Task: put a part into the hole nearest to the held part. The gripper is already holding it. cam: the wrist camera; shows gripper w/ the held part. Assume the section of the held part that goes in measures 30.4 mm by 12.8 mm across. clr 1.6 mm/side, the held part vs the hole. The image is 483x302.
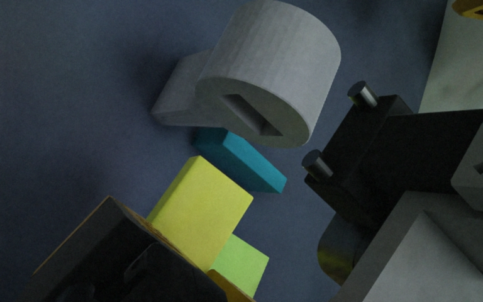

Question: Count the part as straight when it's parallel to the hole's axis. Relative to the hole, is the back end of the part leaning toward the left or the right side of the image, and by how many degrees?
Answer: Toward the left side, 8.6 degrees
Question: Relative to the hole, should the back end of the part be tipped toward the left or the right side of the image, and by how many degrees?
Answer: Toward the right side, 8.6 degrees
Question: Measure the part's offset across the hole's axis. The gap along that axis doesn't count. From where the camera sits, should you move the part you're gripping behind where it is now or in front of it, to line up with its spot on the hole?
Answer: Behind
